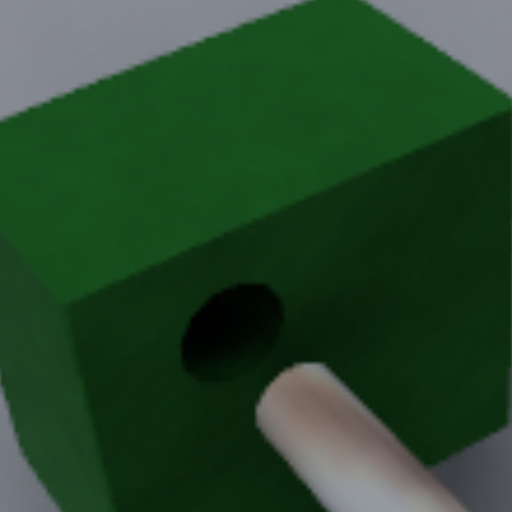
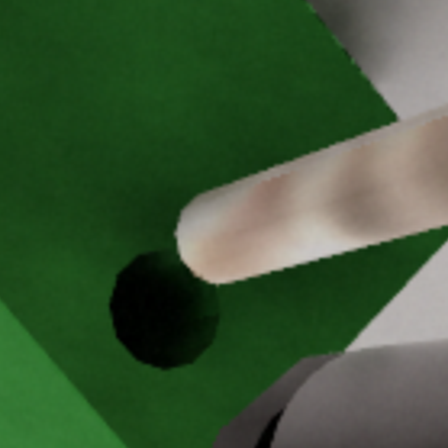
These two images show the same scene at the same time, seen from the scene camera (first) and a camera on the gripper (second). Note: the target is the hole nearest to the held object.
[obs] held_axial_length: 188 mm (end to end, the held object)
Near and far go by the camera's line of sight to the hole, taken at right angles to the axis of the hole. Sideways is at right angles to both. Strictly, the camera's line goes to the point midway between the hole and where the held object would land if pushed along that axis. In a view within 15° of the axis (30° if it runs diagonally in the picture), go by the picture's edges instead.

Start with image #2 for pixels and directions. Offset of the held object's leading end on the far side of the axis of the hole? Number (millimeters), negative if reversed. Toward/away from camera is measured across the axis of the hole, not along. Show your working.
Image #2: leading end at [218, 237], hole at [165, 308]
Image #1: leading end at [295, 400], hole at [232, 333]
Let g be the gap along the axis, d the offset away from image #2's camera, and s the offset downward in image #2
s ≈ -4.9 mm
In image #2 it looks 6.1 mm out along the axis: 0.48 g + 0.88 d + 0.02 s = 6.1
In image #1 it looks 8.5 mm out along the axis: 0.73 g + 0.42 d - 0.54 s = 8.5
Solving: g = 5.8 mm, d = 3.9 mm
So: 3.9
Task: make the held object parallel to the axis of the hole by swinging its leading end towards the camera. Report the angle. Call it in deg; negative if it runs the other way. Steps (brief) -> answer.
Leading end at [218, 237]
30 mm back along its center line: [400, 180]
If it were straight, that would be at [394, 183]
The difference has a component of 6.6 px further from the camera
At about 10.11 px/mm, that's 6.6 / 10.11 = 0.7 mm
Its tail end leans asin(0.7 / 30) = 1° that way, so its leading end points nearer to the camera
So: -1
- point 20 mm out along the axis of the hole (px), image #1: [352, 460]
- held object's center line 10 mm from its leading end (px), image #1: [354, 464]
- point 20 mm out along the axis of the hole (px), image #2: [275, 278]
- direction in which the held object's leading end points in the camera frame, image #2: [-0.67, 0.22, 0.71]
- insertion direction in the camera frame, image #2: [-0.66, 0.21, 0.72]
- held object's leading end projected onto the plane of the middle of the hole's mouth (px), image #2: [187, 247]
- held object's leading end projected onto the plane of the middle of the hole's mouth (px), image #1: [263, 366]
